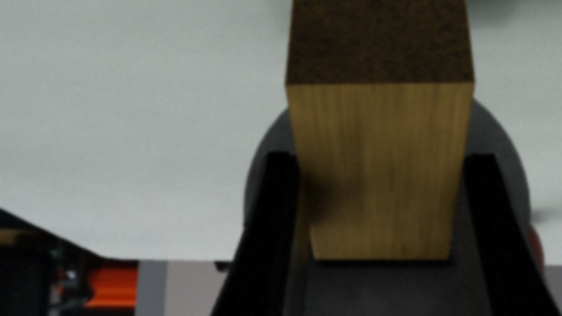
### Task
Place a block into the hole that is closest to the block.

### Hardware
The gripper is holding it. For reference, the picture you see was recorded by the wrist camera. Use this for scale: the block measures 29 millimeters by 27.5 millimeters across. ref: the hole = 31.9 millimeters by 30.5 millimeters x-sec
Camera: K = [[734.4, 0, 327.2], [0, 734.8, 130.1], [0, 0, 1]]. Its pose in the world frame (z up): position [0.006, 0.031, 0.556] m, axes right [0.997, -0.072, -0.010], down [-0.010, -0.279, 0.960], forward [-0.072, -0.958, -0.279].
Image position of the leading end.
[380, 203]

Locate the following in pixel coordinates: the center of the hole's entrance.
[385, 202]

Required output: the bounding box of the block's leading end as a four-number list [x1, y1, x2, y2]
[313, 153, 449, 259]

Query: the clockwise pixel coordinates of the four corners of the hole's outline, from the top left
[317, 140], [450, 138], [456, 267], [317, 267]

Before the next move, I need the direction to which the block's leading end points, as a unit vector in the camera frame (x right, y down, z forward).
[0.06, 0.59, 0.80]

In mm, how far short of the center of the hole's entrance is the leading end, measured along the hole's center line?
Can't tell exactly when looking along the axis: probably 0 to 12 mm. A look from the side would settle it.

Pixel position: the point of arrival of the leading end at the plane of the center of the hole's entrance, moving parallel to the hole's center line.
[380, 209]

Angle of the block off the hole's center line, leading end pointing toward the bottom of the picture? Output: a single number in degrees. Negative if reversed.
+20.2

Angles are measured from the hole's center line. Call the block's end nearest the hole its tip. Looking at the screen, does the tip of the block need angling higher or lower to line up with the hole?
Higher

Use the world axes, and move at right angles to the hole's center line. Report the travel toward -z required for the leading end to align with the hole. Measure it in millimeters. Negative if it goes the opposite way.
+1.9

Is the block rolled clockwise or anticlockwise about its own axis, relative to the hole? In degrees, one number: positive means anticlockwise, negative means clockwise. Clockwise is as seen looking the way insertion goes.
-0.5

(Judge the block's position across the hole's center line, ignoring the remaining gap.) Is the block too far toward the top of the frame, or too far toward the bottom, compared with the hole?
Too far toward the bottom

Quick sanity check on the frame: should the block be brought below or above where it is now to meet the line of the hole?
Above

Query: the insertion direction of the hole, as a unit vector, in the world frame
[0.00, -1.00, 0.00]

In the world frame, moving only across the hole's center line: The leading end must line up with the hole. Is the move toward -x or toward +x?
+x

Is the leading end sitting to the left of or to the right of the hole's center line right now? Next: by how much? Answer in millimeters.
Left, 1.1 mm

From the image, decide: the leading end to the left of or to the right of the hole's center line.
Left

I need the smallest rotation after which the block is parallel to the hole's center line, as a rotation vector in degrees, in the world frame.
[20, 0, 0]
